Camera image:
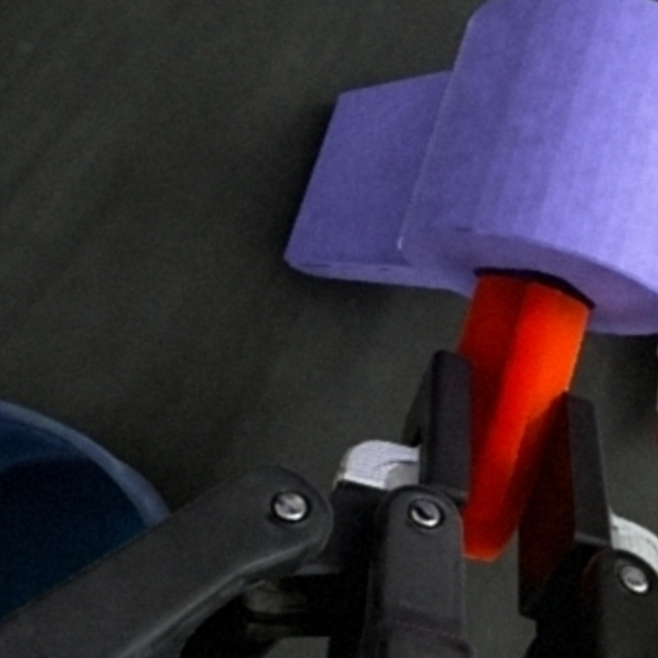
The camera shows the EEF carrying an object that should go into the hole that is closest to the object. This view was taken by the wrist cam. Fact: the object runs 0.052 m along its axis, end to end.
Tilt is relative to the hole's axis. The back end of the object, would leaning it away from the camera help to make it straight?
Yes
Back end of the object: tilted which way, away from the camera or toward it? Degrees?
Toward the camera, 2°
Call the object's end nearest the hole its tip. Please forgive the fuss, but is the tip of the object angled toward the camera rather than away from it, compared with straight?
No
